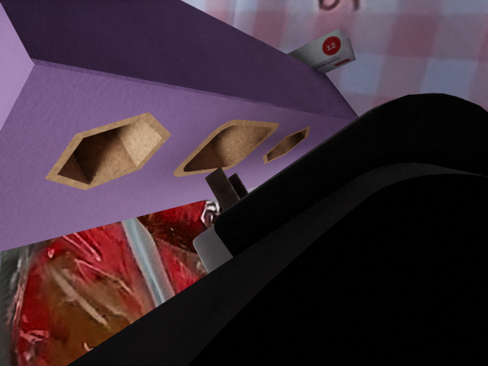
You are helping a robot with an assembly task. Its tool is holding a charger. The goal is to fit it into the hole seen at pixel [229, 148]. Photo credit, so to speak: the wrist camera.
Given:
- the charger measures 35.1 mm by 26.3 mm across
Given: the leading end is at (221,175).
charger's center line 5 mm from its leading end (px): (229,188)
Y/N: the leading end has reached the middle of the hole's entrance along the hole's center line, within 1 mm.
no
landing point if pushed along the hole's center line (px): (201,143)
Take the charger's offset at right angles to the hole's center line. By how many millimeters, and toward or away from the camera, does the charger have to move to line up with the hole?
21 mm away from the camera.
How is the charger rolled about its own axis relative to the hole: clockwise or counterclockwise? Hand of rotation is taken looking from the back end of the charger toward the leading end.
clockwise
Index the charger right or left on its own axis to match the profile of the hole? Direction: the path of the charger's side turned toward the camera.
left
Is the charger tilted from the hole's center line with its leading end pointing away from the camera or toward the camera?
away
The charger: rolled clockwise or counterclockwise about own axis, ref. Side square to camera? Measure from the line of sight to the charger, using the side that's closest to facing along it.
counterclockwise
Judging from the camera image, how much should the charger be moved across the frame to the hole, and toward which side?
8 mm toward the right
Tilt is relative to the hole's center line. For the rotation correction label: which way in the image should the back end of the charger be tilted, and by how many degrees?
Right, 2°
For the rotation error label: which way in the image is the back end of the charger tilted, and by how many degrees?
Left, 2°
